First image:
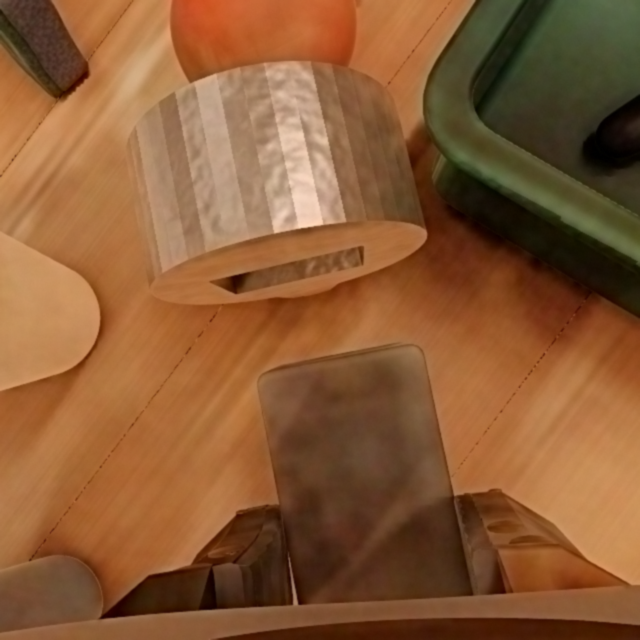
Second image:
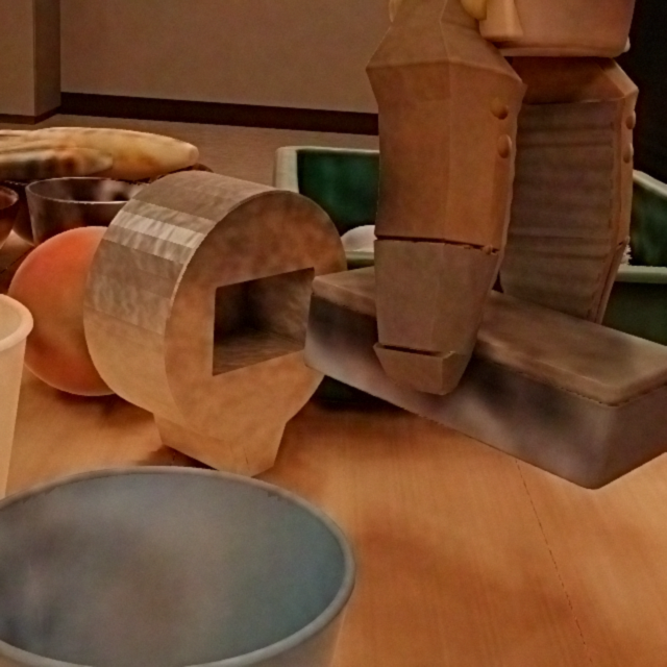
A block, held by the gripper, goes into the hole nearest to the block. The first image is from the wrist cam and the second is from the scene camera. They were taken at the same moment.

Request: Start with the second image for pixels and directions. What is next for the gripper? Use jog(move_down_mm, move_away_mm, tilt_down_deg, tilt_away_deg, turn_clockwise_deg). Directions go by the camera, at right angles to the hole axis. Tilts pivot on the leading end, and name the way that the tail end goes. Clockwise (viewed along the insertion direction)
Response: jog(14.0, -6.1, -3, 0, -1)
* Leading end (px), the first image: [338, 355]
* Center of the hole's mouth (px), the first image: [292, 272]
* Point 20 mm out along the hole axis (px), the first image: [303, 324]
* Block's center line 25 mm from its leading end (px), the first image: [352, 426]
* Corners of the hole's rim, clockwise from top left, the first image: [207, 281], [364, 245], [363, 265], [236, 294]
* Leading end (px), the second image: [351, 309]
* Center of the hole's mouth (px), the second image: [265, 319]
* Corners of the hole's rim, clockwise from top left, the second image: [215, 287], [314, 266], [309, 347], [212, 376]
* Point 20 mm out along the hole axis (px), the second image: [302, 332]
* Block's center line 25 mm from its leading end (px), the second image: [402, 328]
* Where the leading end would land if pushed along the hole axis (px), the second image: [285, 289]
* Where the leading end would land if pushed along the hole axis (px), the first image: [317, 260]
